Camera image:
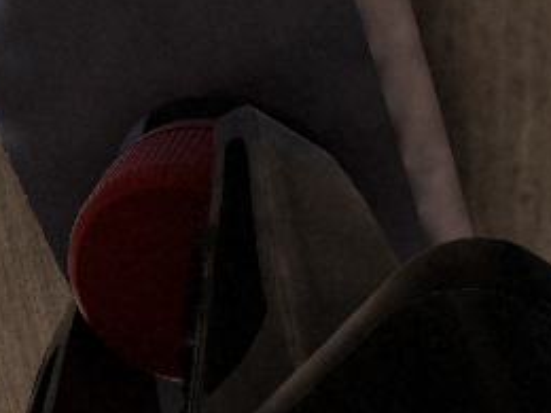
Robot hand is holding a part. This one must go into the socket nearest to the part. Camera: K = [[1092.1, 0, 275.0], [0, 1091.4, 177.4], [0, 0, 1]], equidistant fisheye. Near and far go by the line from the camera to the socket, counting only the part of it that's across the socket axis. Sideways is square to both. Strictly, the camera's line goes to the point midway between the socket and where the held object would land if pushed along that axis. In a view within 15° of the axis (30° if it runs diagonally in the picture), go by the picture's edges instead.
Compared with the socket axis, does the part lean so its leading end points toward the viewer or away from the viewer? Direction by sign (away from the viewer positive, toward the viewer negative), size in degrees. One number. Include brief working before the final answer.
Leading end at (211, 227)
10 mm back along its center line: (192, 261)
If it were straight, that would be at (184, 271)
The difference has a component of 11.8 px toward the viewer
At about 5.87 px/mm, that's 11.8 / 5.87 = 2.0 mm
Its tail end leans asin(2.0 / 10) = 12° that way, so its leading end points away from the viewer
So: 12

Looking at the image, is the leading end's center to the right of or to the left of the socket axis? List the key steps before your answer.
Leading end at (211, 227), socket at (235, 213)
Gap along the axis ≈ 5.0 mm
Pushed straight in, it lands at (223, 207)
Its miss has a component of 13.3 px to the left
Scale that way ≈ 7.33 px/mm
Offset = 13.3 / 7.33 = 1.8 mm
So: Left

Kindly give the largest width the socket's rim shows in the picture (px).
266 px

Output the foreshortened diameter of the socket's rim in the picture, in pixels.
208 px

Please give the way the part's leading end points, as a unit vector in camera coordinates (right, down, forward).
[0.18, -0.38, 0.91]

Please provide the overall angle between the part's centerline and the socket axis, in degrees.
12°
